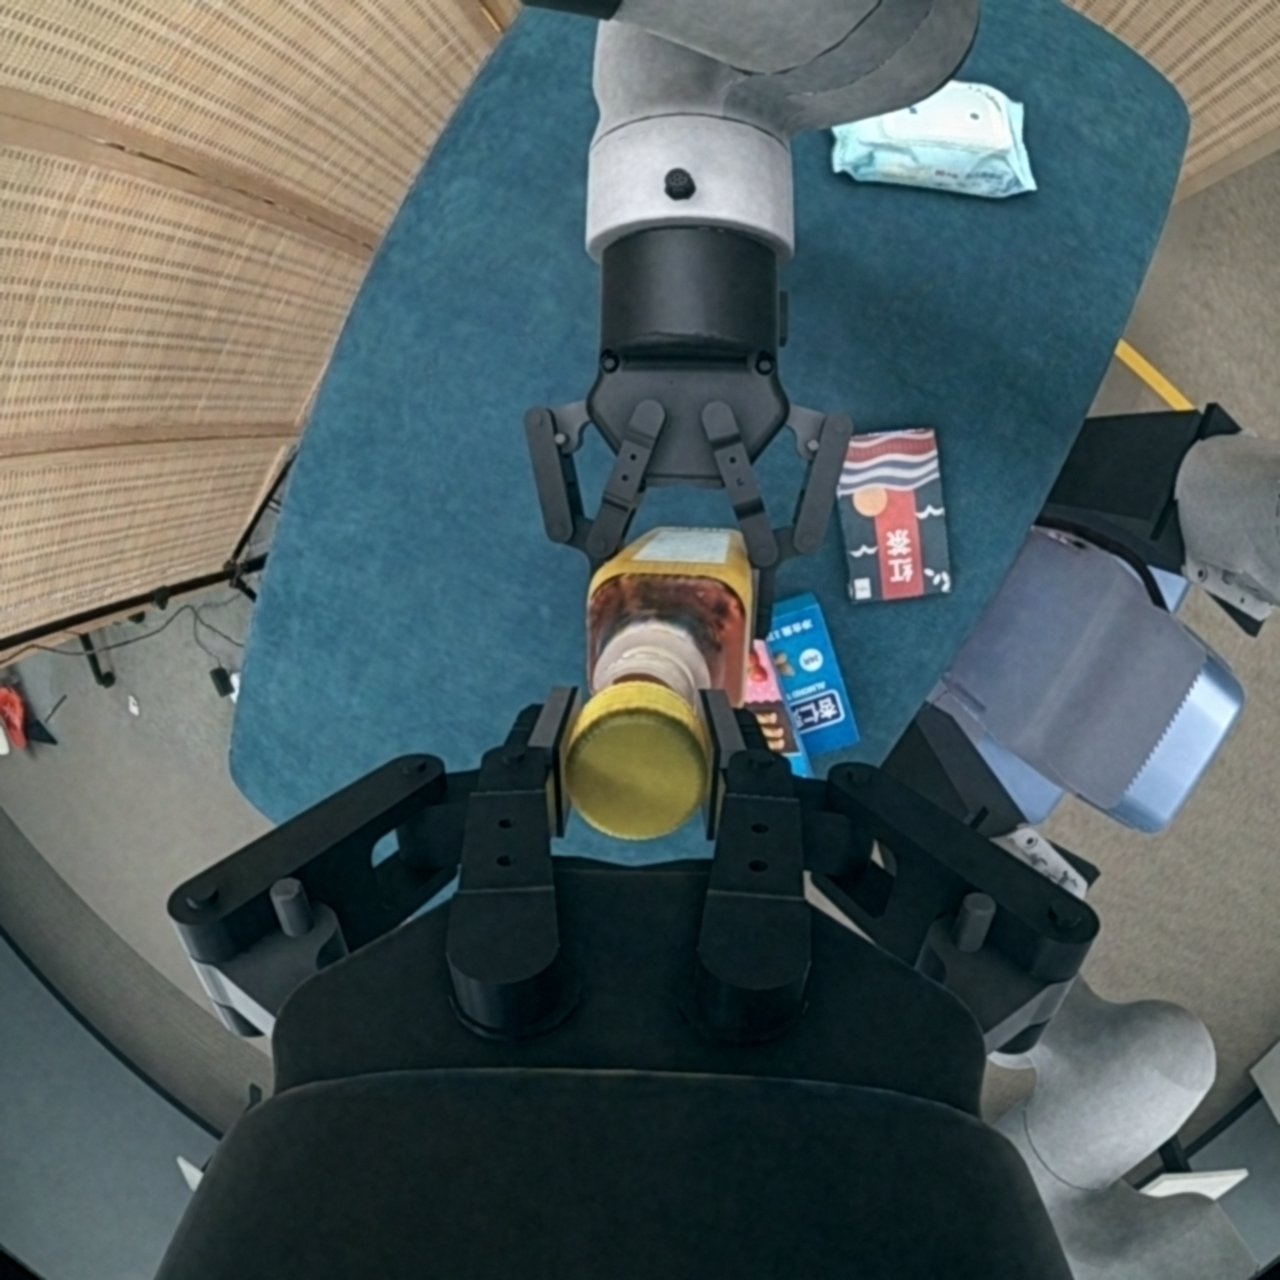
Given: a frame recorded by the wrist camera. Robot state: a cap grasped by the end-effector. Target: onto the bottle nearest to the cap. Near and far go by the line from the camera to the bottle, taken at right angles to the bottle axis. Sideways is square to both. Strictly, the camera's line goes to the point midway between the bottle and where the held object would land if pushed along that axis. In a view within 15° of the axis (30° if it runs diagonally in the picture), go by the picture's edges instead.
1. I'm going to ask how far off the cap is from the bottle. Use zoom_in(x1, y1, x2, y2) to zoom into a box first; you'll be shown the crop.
zoom_in(550, 620, 770, 840)
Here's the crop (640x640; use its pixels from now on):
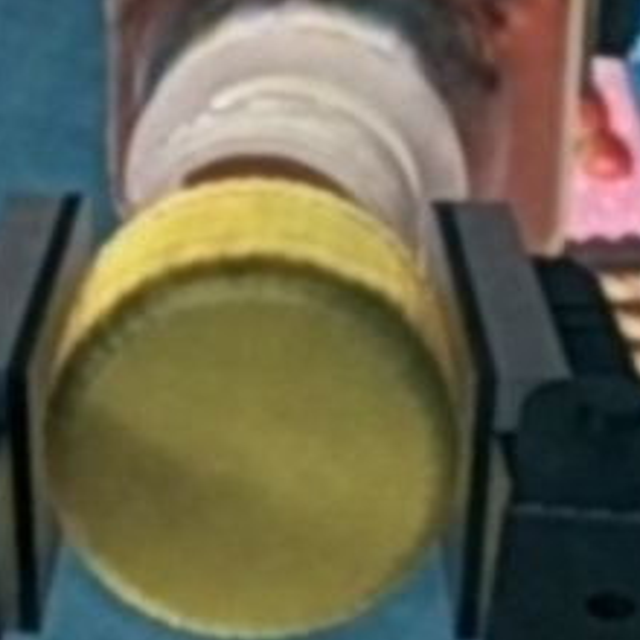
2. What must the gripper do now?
Swing the cap's back end 7 degrees left and 5 degrees farther from the camera, pivoting on its leading end. Move the cap 2 mm left and 2 mm closer to the camera. Then guide it straight on.
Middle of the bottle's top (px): (261,268)
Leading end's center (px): (255,354)
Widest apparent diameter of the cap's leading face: 375 px
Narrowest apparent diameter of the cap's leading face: 343 px
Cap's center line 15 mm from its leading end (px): (252,431)
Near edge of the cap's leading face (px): (321,186)
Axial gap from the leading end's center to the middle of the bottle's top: 13 mm
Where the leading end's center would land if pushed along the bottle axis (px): (278,293)
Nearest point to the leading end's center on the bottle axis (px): (236,327)
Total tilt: 9 degrees
